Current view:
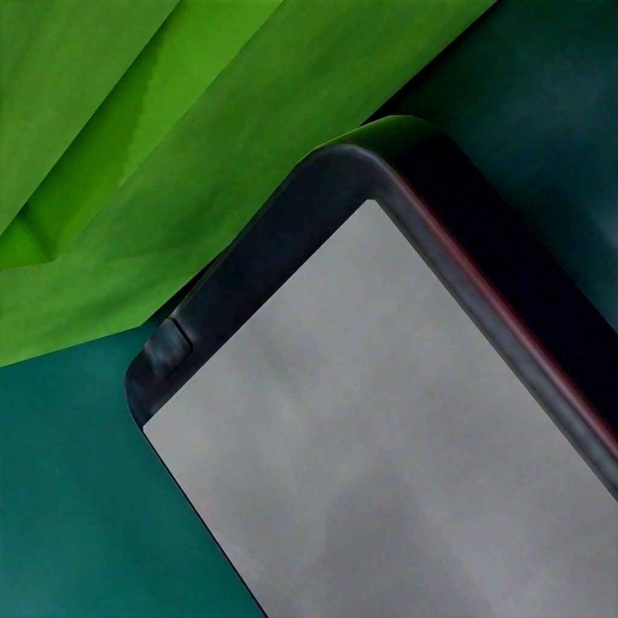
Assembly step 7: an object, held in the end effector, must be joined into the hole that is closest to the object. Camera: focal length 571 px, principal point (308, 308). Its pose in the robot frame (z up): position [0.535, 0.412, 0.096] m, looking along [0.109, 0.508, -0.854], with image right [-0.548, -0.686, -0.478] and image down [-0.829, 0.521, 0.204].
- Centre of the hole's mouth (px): (136, 121)
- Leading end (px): (227, 262)
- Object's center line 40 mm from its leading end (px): (459, 576)
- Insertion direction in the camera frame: [-0.55, -0.83, 0.11]
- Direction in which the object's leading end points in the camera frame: [-0.60, -0.79, 0.14]

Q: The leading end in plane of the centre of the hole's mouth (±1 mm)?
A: No
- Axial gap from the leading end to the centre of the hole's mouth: 16.0 mm
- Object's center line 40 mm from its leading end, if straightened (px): (437, 585)
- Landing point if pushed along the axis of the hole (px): (151, 145)

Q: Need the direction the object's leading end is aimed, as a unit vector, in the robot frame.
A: [1.00, 0.07, 0.00]

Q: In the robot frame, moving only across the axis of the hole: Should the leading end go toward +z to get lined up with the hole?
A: Yes

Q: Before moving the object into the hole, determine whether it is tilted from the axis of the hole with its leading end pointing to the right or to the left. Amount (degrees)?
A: Left, 3°

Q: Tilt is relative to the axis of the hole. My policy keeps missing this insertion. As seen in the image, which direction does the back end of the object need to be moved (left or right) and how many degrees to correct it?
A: Left, 3 degrees

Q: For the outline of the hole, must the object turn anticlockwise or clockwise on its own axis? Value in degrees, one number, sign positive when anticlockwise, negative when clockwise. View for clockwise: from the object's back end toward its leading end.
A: -8

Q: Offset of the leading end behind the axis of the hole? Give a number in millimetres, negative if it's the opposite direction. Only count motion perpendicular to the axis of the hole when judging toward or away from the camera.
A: 5.9

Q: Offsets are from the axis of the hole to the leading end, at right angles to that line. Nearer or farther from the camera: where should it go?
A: nearer

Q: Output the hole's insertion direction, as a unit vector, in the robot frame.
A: [1.00, 0.00, 0.00]

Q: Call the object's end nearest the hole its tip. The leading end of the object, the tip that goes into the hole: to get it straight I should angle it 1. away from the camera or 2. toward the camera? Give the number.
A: 2

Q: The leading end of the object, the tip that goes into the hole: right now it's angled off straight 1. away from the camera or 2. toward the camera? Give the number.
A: 1
